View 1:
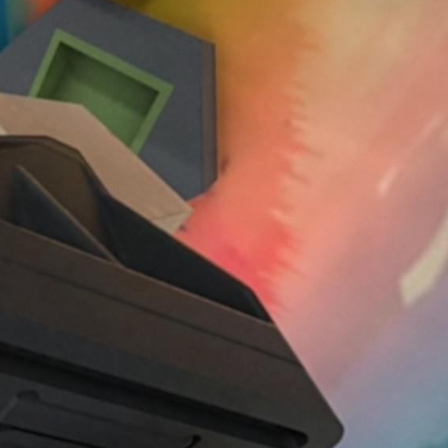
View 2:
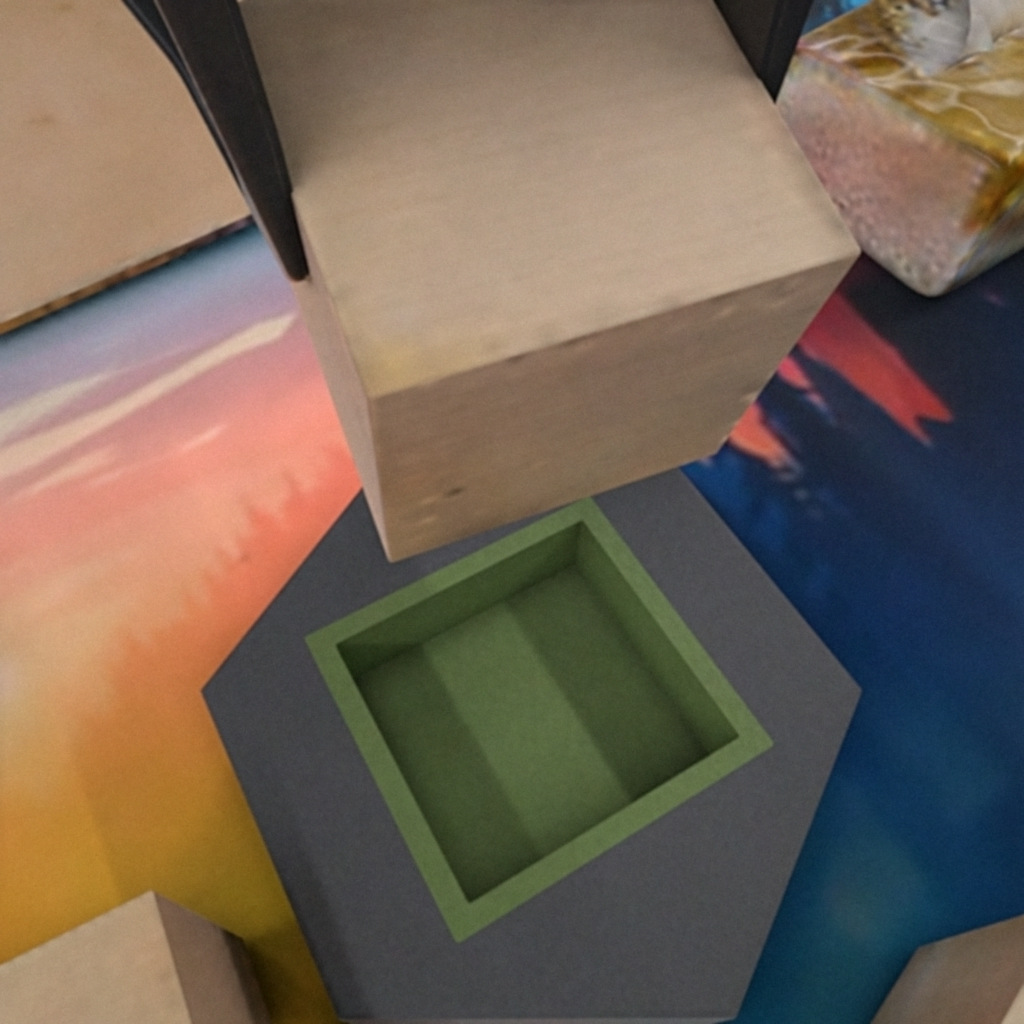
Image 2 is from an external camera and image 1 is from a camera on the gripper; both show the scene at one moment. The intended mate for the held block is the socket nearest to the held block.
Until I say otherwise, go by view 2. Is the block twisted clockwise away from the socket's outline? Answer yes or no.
Yes
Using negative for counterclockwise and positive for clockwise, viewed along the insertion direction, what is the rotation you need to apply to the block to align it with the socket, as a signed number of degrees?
-9°
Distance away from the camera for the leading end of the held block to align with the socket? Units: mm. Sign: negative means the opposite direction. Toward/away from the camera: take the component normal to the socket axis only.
-41.0
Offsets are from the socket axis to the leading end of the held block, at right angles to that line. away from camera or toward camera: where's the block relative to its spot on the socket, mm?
away from camera, 41.0 mm
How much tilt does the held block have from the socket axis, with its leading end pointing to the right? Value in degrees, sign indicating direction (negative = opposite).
-5
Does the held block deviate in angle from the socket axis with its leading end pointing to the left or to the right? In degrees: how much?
5° left
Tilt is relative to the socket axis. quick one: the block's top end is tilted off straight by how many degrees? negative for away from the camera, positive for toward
+11°
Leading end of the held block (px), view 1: (86,211)
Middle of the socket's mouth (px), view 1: (80,119)
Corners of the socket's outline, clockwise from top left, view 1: (59,40), (159,91), (101,200), (16,142)
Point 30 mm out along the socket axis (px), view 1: (51,123)
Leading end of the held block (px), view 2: (500,366)
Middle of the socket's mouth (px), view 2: (532,689)
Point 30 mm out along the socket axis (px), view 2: (536,627)
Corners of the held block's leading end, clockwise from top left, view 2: (289,280), (592,200), (717,454), (389,564)
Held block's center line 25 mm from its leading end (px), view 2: (511,284)
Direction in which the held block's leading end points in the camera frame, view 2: [-0.09, 0.35, 0.93]
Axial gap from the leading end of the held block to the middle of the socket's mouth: 51.1 mm
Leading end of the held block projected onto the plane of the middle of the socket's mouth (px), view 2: (500,516)
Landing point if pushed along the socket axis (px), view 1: (132,185)
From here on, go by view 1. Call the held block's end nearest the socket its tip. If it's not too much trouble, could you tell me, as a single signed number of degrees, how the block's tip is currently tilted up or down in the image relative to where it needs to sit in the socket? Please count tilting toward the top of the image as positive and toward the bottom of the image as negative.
-10°
